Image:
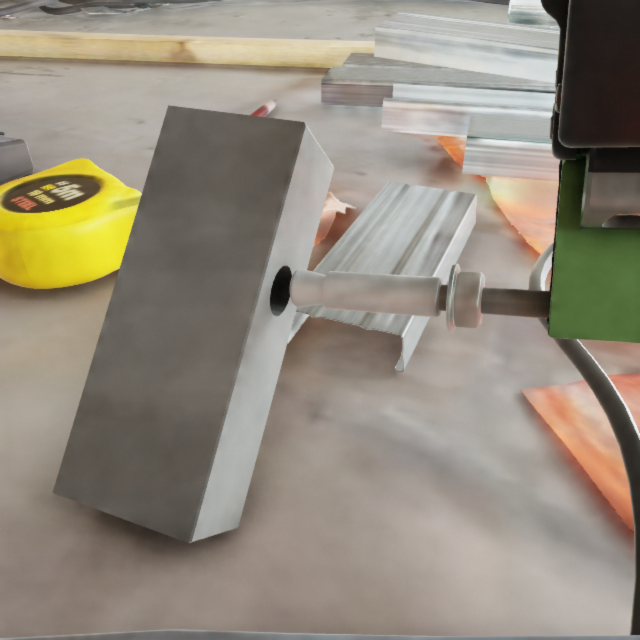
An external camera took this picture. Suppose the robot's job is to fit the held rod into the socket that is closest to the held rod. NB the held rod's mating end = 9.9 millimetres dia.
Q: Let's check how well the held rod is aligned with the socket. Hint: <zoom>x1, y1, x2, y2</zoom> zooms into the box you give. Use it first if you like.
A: <zoom>240, 190, 430, 380</zoom>
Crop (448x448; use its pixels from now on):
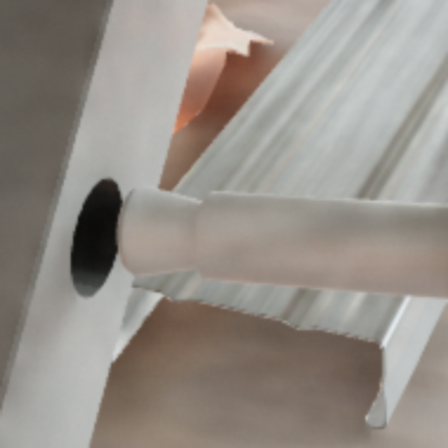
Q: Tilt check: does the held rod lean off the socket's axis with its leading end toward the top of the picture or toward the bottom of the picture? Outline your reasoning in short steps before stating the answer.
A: Leading end at (123, 230)
20 mm back along its center line: (301, 242)
If it were straight, that would be at (297, 266)
The difference has a component of 25.0 px toward the top of the picture
At about 9.55 px/mm, that's 25.0 / 9.55 = 2.6 mm
Its rear end leans asin(2.6 / 20) = 7° that way, so its leading end points toward the bottom of the picture
=> Down
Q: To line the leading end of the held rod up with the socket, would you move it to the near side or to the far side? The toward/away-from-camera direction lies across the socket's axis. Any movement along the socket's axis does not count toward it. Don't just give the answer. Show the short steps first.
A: Leading end at (123, 230), socket at (97, 238)
Gap along the axis ≈ 3.9 mm
Pushed straight in, it lands at (91, 223)
Its miss has a component of 9.5 px to the near side
Scale that way ≈ 3.48 px/mm
Offset = 9.5 / 3.48 = 2.7 mm
=> Far side
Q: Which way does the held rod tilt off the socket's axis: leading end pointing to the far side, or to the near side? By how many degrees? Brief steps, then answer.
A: If it were straight, the held rod would be seen about 69° from end-on
It's seen about 69° from end-on
Its rear end leans 69 - 69 = 0°
=> 0°
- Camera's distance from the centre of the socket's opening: 17.2 cm
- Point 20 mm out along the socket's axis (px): (266, 274)
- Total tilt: 8°
